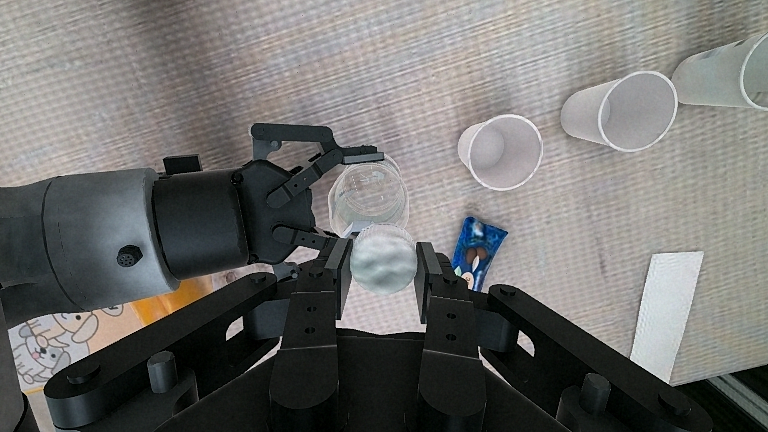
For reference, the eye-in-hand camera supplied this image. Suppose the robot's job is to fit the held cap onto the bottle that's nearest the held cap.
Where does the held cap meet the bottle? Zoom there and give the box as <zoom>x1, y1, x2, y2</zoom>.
<zoom>310, 160, 460, 310</zoom>
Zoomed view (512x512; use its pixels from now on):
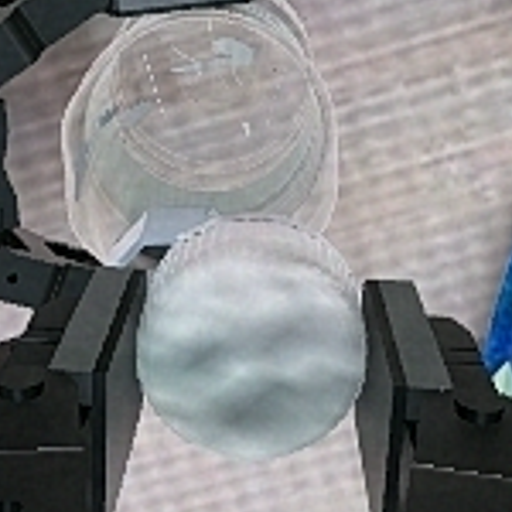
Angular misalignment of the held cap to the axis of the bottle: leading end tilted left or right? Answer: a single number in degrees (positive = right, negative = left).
1
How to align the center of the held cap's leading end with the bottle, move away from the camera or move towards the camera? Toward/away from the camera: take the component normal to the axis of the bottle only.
away
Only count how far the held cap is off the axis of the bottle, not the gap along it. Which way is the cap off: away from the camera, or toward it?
toward
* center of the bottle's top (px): [179, 309]
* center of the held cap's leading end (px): [253, 311]
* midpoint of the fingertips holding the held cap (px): [251, 355]
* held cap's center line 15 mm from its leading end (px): [251, 356]
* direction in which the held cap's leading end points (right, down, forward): [0.02, -0.29, 0.96]
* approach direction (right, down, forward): [0.00, -0.28, 0.96]
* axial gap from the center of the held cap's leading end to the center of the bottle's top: 5.6 mm
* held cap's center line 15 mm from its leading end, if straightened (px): [254, 354]
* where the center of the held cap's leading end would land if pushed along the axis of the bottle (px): [253, 297]
